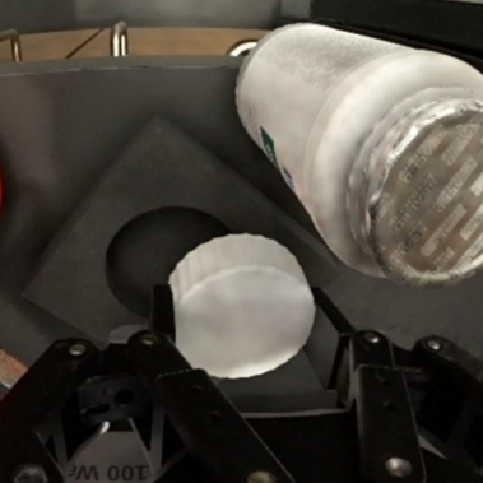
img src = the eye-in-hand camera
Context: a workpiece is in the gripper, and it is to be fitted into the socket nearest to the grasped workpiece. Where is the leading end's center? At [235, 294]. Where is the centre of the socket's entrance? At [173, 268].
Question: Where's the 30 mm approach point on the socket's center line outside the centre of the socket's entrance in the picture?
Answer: [178, 318]
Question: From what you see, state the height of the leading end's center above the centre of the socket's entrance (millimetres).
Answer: 12.8 mm
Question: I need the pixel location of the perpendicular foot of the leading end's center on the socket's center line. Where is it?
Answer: [175, 288]
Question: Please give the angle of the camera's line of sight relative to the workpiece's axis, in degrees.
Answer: 39 deg
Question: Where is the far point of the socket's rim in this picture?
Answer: [185, 320]
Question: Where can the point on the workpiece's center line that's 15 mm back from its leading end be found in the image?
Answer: [242, 321]
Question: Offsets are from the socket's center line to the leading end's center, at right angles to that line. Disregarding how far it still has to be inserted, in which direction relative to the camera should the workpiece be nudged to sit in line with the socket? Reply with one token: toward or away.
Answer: toward
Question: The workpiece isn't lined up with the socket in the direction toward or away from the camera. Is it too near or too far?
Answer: Too far
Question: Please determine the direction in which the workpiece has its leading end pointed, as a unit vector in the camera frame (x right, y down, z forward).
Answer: [-0.02, -0.50, 0.86]
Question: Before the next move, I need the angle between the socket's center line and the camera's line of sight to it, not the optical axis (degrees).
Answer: 33 deg
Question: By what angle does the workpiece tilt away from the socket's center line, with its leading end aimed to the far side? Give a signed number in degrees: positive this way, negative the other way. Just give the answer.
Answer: -1
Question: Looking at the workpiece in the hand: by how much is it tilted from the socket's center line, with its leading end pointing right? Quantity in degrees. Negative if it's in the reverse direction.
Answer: 1
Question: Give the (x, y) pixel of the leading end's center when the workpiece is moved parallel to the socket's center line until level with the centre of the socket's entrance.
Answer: [230, 274]
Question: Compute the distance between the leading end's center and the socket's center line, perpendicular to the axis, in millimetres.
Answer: 22.4 mm
